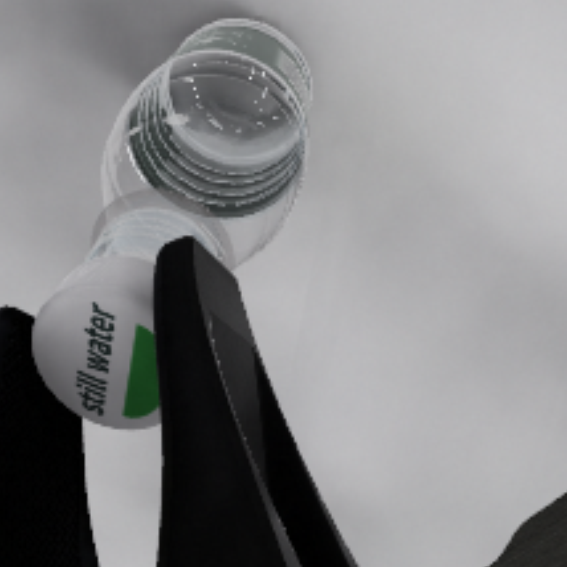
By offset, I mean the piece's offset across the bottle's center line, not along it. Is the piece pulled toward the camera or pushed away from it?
pushed
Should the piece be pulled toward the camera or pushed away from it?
pulled
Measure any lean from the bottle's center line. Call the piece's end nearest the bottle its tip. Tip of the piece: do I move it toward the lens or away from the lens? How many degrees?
Toward the lens, 3.9°
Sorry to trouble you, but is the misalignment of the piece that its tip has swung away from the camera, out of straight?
Yes
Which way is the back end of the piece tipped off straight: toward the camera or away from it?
The back end is tipped toward the camera.
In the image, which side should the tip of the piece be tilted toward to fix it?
Left
